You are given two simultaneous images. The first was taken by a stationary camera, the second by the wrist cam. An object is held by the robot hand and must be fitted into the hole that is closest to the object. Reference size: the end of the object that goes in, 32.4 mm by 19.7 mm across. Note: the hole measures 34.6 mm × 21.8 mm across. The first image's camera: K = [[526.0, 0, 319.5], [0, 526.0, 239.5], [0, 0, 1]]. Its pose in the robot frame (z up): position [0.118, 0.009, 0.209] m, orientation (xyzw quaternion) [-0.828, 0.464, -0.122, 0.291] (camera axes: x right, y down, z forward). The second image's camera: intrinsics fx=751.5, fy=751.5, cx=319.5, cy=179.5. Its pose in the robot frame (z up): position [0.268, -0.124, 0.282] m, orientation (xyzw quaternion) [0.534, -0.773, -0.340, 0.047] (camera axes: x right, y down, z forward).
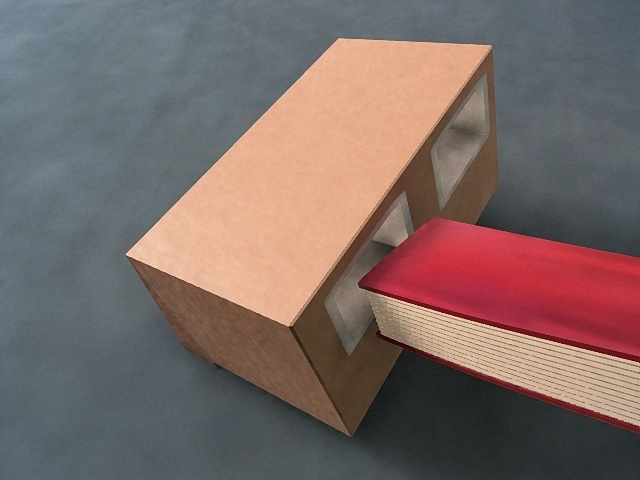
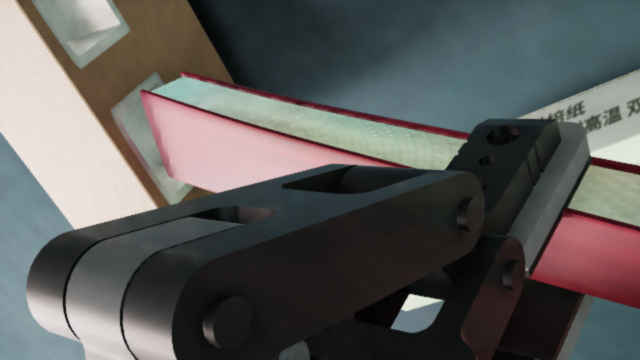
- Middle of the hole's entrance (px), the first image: (376,271)
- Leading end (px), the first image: (405,275)
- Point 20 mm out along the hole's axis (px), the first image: (445,293)
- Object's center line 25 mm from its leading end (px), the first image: (487,297)
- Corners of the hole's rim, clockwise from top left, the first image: (399,199), (411,251), (353,343), (332,295)
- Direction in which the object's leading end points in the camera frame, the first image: [-0.65, -0.16, 0.74]
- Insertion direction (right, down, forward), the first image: [-0.80, -0.25, 0.55]
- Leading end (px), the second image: (175,124)
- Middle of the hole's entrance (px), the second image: (164,140)
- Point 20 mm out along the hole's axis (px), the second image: (201,135)
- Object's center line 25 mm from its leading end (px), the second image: (217,133)
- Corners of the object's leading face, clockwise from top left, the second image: (137,91), (184,70), (210,154), (167,177)
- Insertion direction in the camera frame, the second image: [-0.76, 0.06, 0.64]
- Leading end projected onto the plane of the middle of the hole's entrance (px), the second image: (164,126)
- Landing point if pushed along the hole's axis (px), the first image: (385,268)

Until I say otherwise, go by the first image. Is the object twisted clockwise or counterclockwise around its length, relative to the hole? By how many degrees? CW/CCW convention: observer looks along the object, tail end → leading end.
11 deg clockwise

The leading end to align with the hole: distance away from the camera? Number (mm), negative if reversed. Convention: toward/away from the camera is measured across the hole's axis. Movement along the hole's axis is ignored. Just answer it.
-5

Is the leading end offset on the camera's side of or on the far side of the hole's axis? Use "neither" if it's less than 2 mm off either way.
Far side

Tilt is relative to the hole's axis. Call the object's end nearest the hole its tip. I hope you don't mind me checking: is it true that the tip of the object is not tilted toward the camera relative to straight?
Yes

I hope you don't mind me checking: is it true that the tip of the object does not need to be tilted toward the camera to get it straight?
No

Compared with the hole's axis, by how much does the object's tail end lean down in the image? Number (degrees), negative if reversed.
-2

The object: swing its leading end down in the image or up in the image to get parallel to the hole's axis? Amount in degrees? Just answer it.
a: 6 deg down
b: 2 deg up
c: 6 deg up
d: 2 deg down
b

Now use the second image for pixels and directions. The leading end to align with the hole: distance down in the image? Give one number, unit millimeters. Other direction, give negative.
5

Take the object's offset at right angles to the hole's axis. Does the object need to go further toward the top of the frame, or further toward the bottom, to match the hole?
Further toward the bottom
